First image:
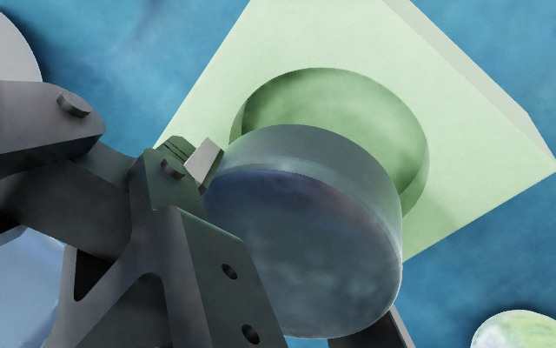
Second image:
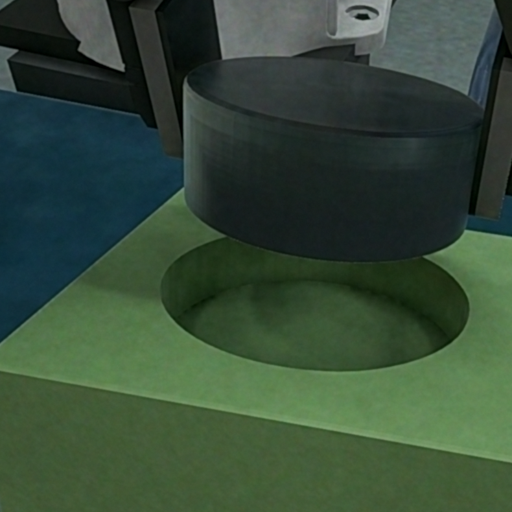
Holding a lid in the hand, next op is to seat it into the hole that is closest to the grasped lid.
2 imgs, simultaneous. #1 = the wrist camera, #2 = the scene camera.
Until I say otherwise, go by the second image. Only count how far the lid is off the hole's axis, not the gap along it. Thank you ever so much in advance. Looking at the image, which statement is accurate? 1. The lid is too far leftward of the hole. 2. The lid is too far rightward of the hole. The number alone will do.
2
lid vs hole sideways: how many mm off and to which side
1 mm, right
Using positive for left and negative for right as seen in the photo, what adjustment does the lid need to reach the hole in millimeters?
+1 mm
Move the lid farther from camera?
No
